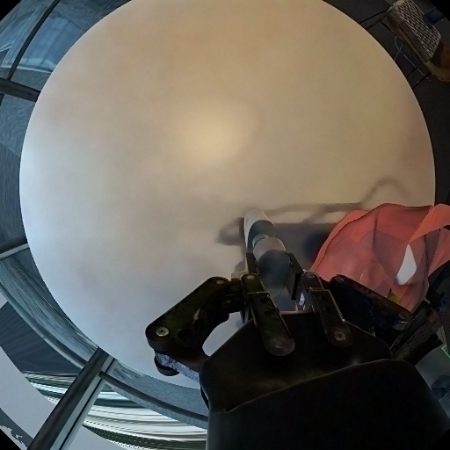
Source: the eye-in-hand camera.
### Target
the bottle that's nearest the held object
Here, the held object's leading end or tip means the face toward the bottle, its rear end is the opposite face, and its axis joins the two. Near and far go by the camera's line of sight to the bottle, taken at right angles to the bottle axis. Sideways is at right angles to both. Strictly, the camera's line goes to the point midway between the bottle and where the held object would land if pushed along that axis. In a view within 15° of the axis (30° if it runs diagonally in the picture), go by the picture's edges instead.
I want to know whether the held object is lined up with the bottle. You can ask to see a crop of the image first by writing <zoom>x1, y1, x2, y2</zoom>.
<zoom>230, 200, 330, 300</zoom>
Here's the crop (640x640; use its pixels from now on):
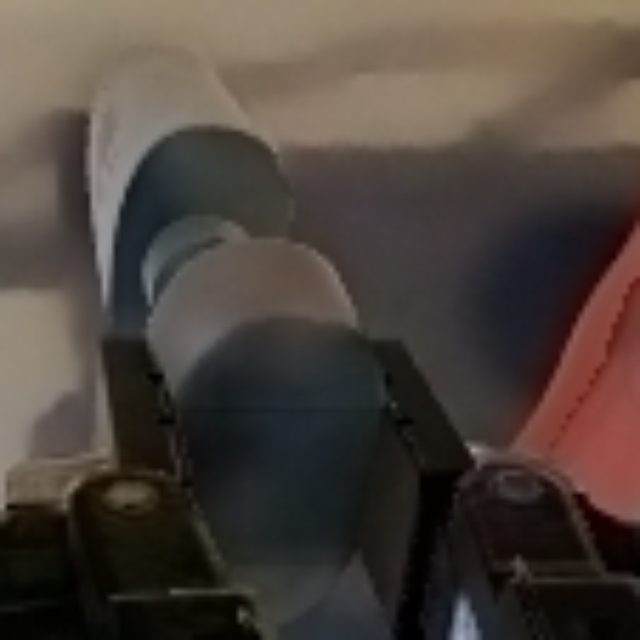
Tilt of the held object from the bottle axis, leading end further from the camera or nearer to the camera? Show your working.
Leading end at (240, 397)
20 mm back along its center line: (266, 485)
If it were straight, that would be at (262, 463)
The difference has a component of 23.0 px further from the camera
At about 7.57 px/mm, that's 23.0 / 7.57 = 3.0 mm
Its rear end leans asin(3.0 / 20) = 9° that way, so its leading end points nearer to the camera
Answer: nearer
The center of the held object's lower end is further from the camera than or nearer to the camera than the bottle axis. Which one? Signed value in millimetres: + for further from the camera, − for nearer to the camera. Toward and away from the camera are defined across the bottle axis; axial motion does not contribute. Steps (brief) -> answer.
Leading end at (240, 397), bottle at (212, 300)
Gap along the axis ≈ 22.4 mm
Pushed straight on, it lands at (221, 338)
Its miss has a component of 38.1 px further from the camera
Scale that way ≈ 6.48 px/mm
Offset = 38.1 / 6.48 = 5.9 mm
Answer: +5.9
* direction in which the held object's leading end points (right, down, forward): [0.02, -0.36, 0.93]
